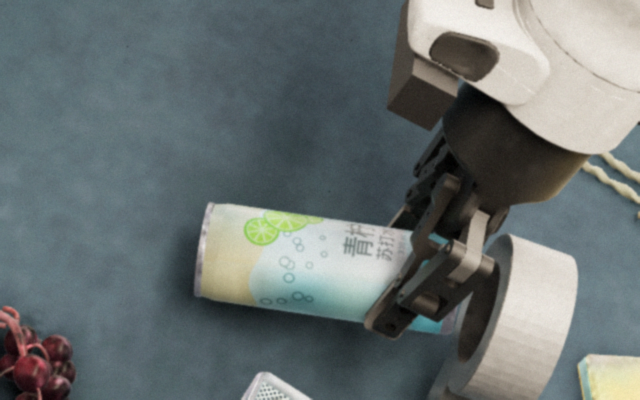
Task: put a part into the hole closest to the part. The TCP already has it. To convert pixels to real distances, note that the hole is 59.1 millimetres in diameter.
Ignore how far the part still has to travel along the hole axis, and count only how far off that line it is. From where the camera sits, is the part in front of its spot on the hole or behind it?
behind
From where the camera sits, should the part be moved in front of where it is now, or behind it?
in front
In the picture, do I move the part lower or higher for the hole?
Move it lower in the picture.
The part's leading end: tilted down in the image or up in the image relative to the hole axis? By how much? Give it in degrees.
11° up
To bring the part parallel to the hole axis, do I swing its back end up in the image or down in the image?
Up
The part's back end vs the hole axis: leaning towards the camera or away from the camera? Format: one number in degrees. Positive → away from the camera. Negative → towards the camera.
+8
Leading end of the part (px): (457, 287)
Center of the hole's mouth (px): (478, 312)
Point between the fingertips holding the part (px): (386, 288)
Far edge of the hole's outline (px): (466, 308)
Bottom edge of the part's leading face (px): (450, 334)
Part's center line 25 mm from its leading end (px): (413, 280)
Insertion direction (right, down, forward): [0.94, 0.33, 0.12]
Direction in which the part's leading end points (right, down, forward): [0.99, 0.15, -0.02]
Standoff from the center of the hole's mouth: 9 mm
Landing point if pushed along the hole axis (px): (472, 292)
